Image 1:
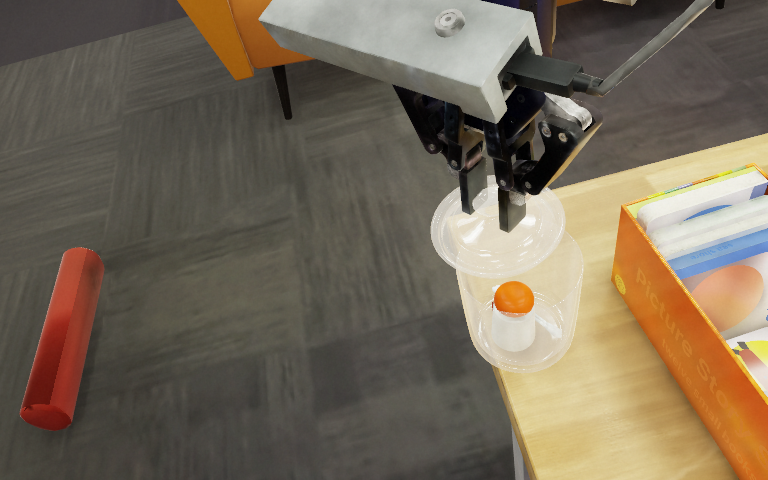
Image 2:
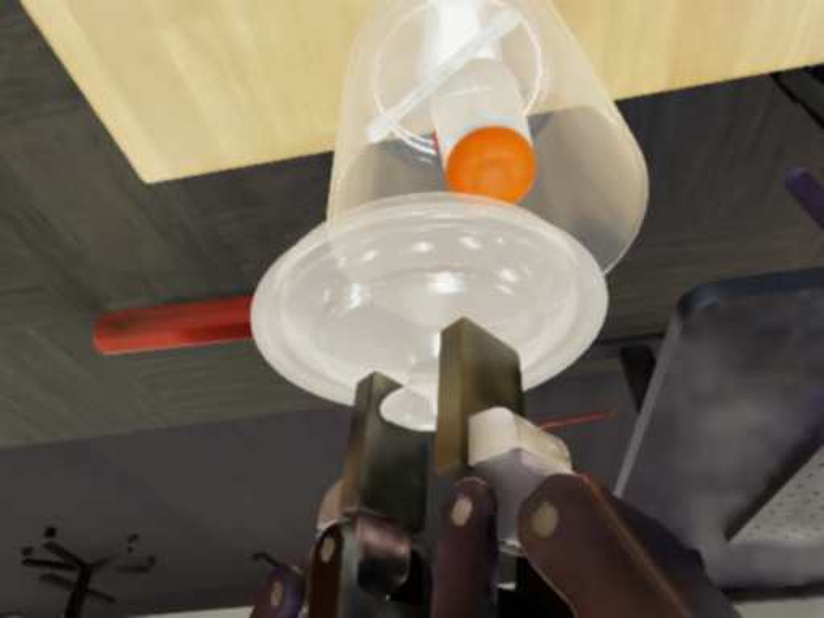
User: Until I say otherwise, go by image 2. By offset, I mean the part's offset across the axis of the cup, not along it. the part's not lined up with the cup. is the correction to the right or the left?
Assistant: to the right
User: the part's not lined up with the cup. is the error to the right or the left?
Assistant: to the left
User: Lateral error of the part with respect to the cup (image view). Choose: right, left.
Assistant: Left
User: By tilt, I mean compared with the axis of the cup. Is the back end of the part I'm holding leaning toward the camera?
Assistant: No.
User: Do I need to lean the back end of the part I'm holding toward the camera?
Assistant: Yes.
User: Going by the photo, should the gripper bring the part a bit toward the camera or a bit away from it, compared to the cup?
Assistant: A bit toward the camera, 8.9 mm.
